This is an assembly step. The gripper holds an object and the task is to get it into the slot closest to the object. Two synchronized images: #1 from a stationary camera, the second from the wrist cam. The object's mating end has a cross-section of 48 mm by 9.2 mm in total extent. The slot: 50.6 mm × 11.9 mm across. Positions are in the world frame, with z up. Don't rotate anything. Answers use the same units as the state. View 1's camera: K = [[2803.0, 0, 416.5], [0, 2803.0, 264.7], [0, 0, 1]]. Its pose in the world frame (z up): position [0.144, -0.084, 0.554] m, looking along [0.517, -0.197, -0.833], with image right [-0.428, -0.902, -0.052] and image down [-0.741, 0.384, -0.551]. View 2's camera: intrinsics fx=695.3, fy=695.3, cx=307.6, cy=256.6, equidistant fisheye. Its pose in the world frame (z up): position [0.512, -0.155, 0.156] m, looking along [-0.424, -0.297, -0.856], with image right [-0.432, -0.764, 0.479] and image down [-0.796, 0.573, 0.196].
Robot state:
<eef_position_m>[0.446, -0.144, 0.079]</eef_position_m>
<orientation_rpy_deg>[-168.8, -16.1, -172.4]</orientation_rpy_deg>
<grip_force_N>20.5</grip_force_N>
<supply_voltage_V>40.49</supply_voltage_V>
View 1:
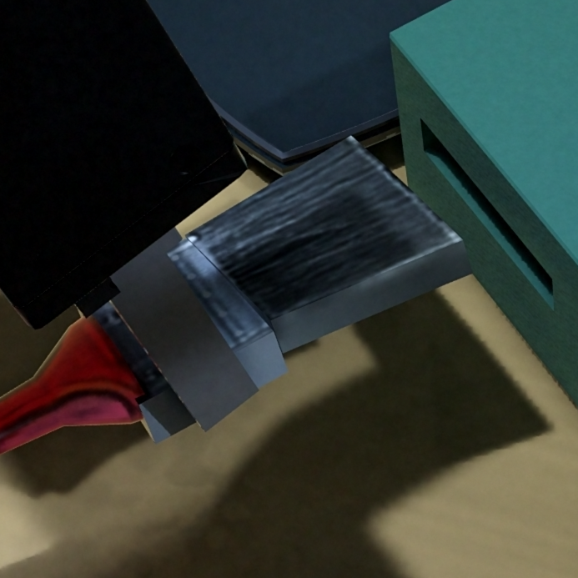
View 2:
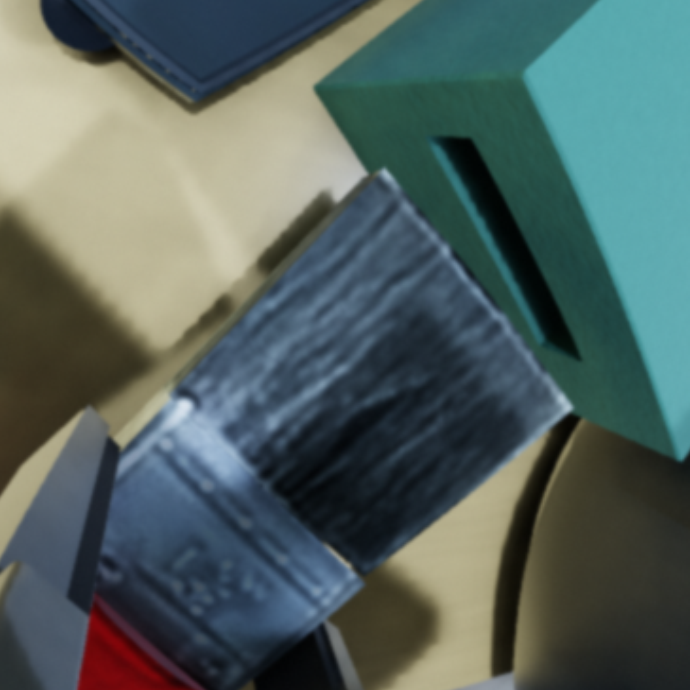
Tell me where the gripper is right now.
[0.446, -0.144, 0.079]
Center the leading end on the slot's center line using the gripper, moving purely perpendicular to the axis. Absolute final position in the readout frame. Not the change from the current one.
[0.439, -0.145, 0.072]
